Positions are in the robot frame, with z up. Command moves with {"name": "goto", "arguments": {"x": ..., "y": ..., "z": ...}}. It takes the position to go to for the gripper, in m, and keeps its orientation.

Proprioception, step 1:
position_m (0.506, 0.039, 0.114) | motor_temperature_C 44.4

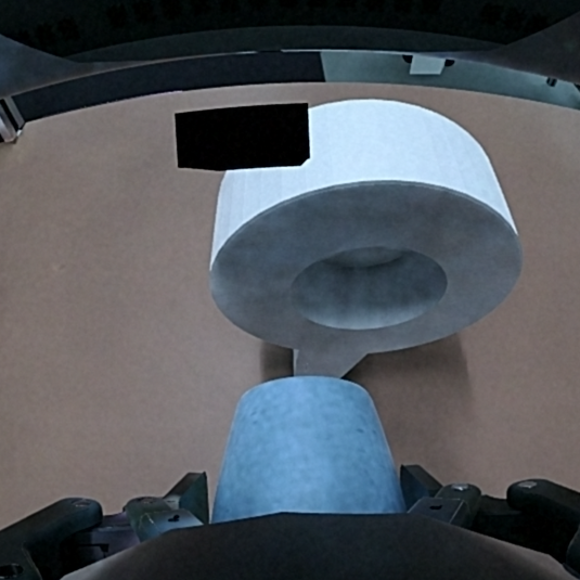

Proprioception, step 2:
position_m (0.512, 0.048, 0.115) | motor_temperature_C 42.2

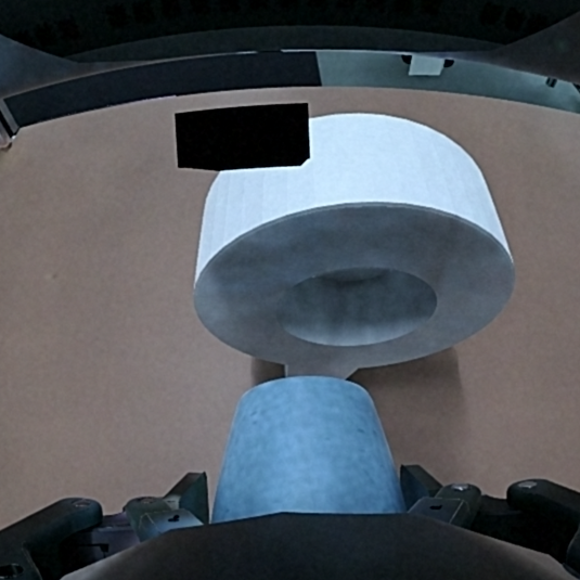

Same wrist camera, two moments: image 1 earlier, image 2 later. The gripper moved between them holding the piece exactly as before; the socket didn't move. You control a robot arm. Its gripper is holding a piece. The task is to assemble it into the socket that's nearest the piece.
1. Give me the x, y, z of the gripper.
(0.512, 0.048, 0.115)

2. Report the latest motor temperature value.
42.2 C

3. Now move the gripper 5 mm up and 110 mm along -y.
{"name": "goto", "arguments": {"x": 0.512, "y": -0.062, "z": 0.120}}
